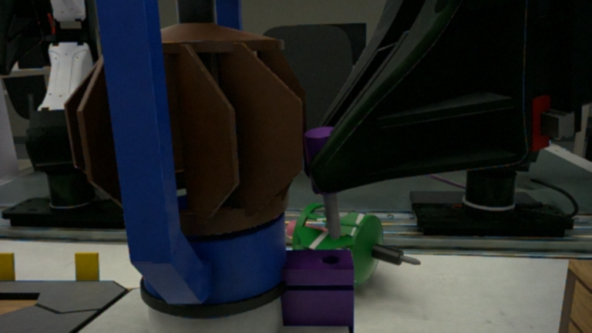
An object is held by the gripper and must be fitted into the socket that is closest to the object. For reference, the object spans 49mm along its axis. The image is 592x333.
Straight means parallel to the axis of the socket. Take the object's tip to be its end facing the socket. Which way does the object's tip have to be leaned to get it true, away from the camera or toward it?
Toward
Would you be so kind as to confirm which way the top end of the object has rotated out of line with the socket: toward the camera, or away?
Toward
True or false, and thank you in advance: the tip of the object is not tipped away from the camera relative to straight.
False
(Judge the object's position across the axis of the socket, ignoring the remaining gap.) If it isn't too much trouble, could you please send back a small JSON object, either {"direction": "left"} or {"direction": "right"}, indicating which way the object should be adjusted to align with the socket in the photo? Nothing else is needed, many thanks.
{"direction": "left"}
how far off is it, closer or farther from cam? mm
closer, 1.6 mm
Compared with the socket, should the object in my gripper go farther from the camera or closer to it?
It should go farther from the camera.
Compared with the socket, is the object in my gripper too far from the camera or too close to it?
It's too close to the camera.
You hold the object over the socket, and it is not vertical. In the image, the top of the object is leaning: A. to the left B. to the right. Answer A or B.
A
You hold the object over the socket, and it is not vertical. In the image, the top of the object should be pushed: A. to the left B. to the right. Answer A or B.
B
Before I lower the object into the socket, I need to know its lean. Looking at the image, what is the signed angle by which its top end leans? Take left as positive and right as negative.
6°
